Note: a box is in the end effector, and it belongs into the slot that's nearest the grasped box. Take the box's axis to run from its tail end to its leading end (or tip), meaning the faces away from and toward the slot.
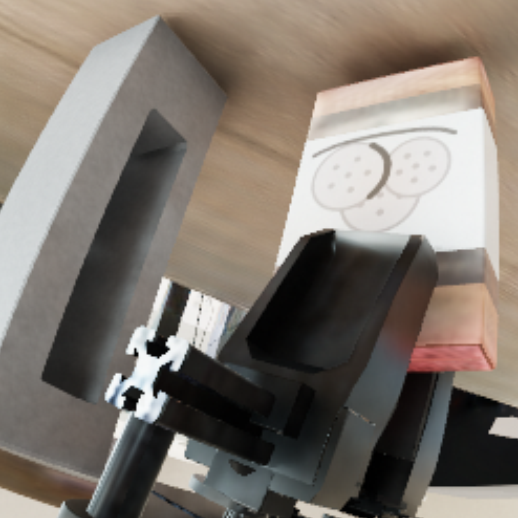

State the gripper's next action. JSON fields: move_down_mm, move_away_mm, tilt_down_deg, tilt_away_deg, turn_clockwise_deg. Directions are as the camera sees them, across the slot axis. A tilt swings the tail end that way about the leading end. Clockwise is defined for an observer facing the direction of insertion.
{"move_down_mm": 1.3, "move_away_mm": -30.4, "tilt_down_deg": 0, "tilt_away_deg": -1, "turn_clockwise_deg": -1}
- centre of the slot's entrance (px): (122, 244)
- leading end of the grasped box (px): (305, 215)
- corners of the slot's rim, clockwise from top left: (152, 105), (189, 143), (96, 406), (39, 380)
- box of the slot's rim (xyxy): [39, 105, 189, 406]
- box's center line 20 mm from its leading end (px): (380, 206)
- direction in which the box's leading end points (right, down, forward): [-0.86, 0.12, 0.49]
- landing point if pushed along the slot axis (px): (201, 229)
